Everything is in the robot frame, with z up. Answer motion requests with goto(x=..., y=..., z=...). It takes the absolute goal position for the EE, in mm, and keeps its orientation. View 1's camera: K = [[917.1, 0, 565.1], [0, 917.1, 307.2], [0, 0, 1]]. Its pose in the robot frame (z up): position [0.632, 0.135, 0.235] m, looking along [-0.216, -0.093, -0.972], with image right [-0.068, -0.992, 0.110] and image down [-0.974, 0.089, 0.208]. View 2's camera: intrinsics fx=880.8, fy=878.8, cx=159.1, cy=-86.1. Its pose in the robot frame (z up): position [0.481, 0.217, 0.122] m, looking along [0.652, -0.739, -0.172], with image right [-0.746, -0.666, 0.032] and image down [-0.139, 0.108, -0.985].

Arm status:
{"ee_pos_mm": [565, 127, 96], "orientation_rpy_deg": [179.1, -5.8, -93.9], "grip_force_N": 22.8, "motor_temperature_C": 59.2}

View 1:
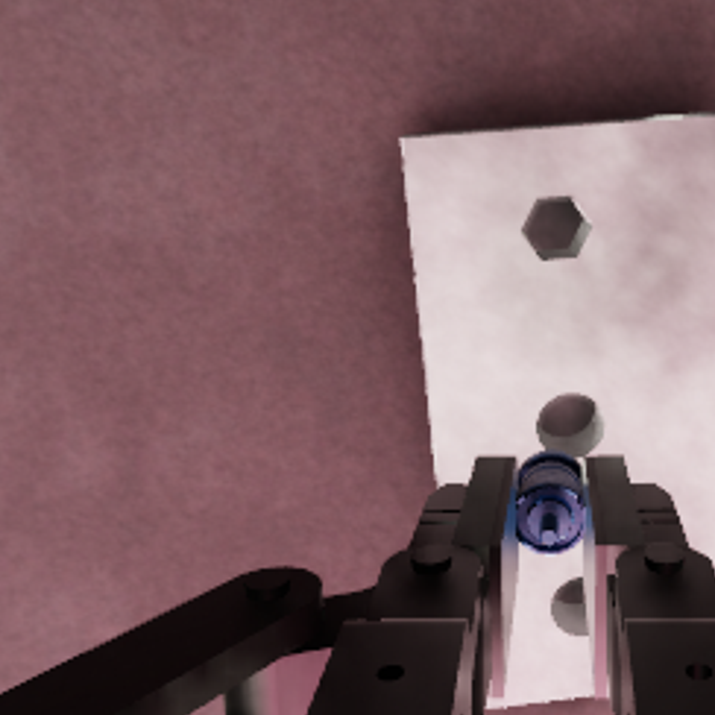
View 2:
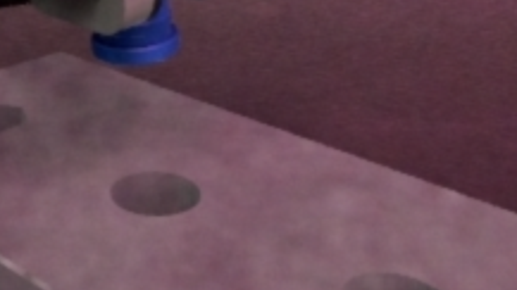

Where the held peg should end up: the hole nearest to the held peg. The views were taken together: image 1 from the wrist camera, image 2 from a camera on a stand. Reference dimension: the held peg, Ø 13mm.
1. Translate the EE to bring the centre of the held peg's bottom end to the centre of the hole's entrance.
goto(x=566, y=120, z=70)
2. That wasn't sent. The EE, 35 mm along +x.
goto(x=600, y=127, z=96)
